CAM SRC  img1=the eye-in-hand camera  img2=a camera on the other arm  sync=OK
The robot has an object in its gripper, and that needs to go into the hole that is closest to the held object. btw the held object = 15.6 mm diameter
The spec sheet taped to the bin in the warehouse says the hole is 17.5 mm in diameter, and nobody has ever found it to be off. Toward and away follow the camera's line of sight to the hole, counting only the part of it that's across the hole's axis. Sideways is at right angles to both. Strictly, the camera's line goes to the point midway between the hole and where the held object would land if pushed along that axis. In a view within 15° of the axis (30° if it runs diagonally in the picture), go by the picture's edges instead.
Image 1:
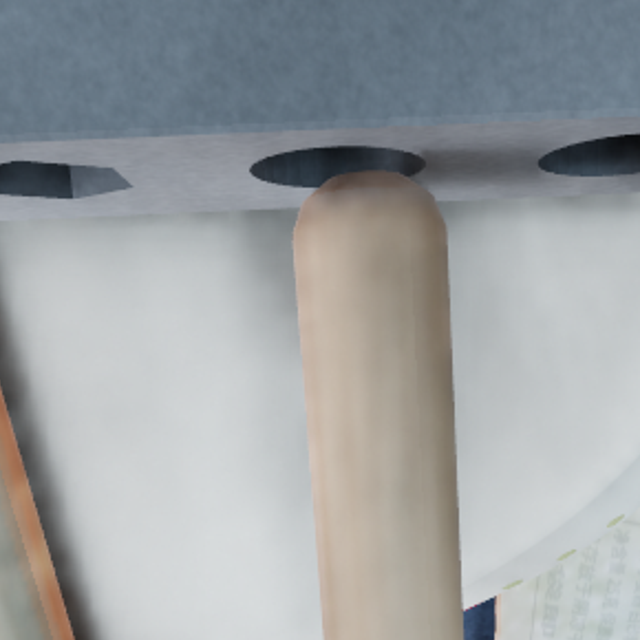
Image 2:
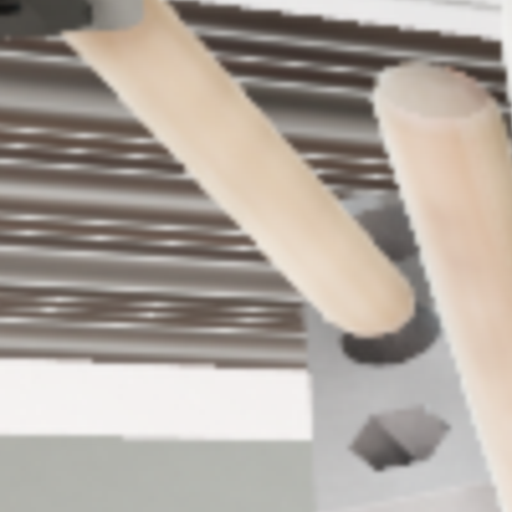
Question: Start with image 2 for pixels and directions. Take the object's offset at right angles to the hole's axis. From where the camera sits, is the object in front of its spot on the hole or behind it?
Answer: behind

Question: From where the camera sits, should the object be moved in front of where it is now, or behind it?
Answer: in front

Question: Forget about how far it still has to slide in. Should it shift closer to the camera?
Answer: Yes
